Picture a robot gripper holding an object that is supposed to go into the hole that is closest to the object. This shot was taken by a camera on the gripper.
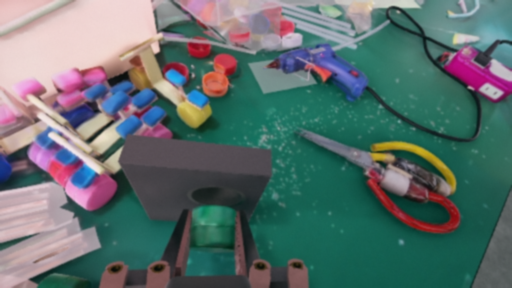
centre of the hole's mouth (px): (216, 197)
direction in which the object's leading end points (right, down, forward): [0.02, -0.87, 0.49]
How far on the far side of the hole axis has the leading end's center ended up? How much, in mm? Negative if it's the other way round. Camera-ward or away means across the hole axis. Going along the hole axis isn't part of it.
0.0
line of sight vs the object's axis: 75.8°
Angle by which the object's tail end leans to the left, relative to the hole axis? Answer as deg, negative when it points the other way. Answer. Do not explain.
-0.2
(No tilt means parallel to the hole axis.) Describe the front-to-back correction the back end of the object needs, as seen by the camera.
Leaning toward the camera
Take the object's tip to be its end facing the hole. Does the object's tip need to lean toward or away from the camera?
It needs to lean away from the camera.
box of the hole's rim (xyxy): [191, 187, 242, 206]
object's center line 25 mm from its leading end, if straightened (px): (211, 247)
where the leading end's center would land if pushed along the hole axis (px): (216, 197)
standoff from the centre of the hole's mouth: 9.9 mm
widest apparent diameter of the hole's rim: 51 px
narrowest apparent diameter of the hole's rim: 19 px
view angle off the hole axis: 68.7°
